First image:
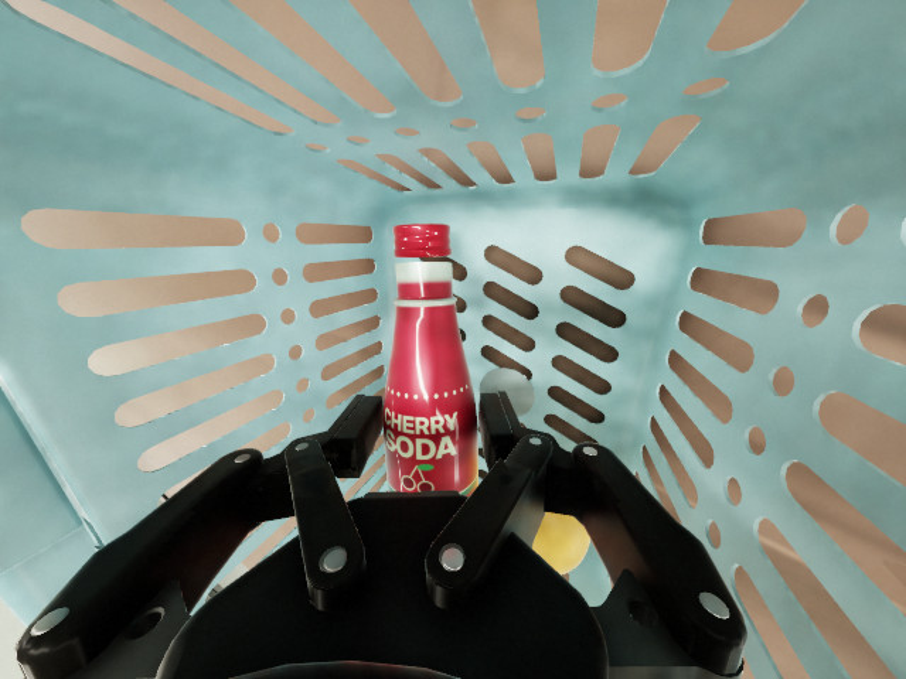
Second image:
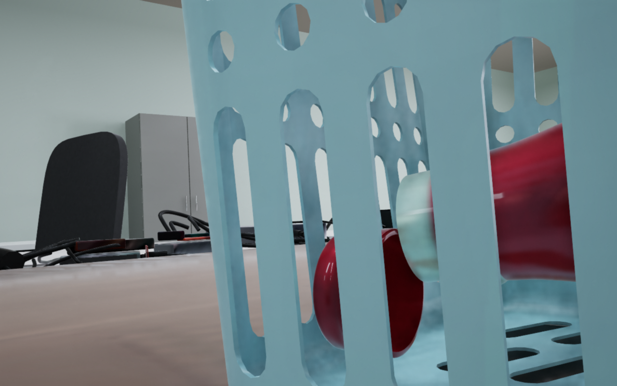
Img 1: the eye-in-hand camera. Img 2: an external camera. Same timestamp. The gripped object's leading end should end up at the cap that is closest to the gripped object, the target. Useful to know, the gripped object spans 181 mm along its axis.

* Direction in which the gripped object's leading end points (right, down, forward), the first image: [-0.02, -0.98, -0.20]
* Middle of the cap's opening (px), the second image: x=398, y=292

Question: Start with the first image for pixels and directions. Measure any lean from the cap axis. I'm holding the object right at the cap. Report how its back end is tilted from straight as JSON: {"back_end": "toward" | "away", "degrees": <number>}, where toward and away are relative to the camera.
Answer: {"back_end": "toward", "degrees": 8}

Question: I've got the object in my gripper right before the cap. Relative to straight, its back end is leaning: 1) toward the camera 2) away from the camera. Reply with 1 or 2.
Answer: 1
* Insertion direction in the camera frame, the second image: [-0.80, 0.07, 0.59]
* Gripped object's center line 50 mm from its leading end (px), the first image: x=428, y=358

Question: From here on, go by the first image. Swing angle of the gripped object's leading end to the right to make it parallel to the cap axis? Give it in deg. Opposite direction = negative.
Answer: -1
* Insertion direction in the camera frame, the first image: [-0.02, -0.94, -0.33]
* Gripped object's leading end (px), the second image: x=420, y=227
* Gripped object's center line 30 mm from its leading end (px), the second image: x=539, y=208

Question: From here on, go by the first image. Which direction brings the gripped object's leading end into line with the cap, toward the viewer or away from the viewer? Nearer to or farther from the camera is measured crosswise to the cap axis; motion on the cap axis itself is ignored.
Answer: Away
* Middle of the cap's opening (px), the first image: x=423, y=256
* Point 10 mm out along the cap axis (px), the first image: x=424, y=274
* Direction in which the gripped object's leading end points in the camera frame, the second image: [-0.82, 0.19, 0.54]
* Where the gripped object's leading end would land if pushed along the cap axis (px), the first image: x=423, y=257
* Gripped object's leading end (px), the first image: x=423, y=263
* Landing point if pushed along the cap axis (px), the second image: x=409, y=228
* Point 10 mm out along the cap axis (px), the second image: x=435, y=294

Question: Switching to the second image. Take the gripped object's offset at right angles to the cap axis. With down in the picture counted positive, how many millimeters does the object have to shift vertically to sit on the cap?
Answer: 16.6 mm

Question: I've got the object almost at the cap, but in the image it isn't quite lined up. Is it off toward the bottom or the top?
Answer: top
